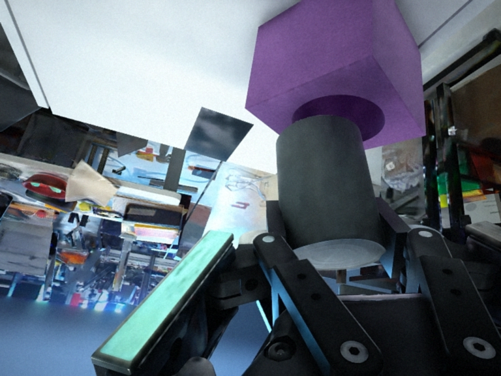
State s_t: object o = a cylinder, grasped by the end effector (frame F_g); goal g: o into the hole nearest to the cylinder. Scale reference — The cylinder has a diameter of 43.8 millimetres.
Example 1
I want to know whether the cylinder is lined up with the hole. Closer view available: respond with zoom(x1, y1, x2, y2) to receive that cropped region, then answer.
zoom(180, 50, 470, 340)
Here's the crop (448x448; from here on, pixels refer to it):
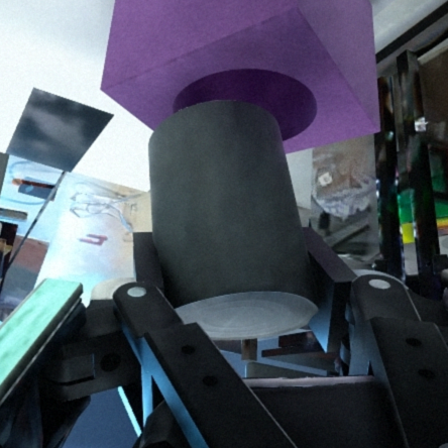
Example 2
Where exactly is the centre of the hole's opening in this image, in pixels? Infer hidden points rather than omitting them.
(242, 113)
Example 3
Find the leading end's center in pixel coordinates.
(212, 142)
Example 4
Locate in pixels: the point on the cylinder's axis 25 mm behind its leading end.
(221, 205)
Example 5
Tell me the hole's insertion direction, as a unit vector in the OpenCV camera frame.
[0.13, -0.92, 0.37]
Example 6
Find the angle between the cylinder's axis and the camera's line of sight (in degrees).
54 degrees
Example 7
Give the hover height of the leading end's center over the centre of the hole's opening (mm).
12 mm
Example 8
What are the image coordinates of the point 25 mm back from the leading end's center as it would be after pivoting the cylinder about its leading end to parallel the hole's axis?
(207, 209)
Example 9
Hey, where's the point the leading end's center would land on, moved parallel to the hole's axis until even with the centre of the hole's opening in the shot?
(214, 113)
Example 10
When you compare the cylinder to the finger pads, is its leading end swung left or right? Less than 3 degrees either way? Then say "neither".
neither
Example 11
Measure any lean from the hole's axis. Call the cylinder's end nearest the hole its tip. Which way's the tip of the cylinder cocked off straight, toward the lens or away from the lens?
Away
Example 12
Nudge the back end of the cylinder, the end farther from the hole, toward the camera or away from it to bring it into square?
Away from it
